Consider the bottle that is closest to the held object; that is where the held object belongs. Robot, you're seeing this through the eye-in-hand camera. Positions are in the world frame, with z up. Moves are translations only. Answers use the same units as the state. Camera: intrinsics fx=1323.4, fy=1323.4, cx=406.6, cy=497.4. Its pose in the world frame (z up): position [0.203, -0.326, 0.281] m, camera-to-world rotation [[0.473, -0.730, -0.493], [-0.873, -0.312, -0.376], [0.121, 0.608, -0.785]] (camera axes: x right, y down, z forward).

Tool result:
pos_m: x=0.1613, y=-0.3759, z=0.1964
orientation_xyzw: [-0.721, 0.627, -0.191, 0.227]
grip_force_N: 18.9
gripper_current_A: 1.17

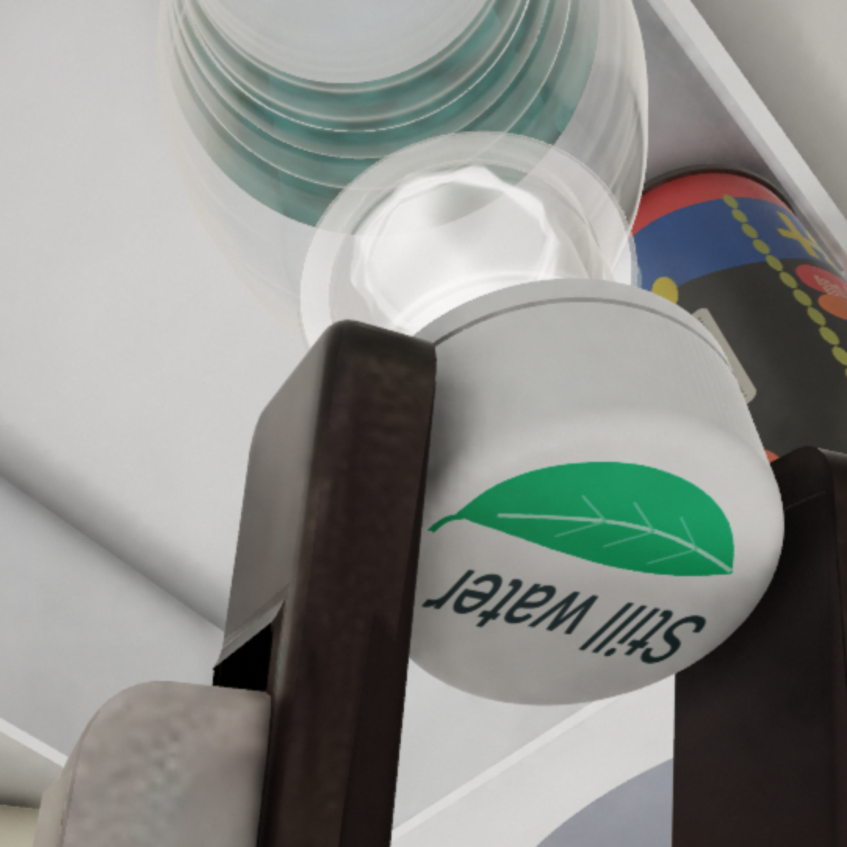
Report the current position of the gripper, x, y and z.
x=0.1613, y=-0.3759, z=0.1964
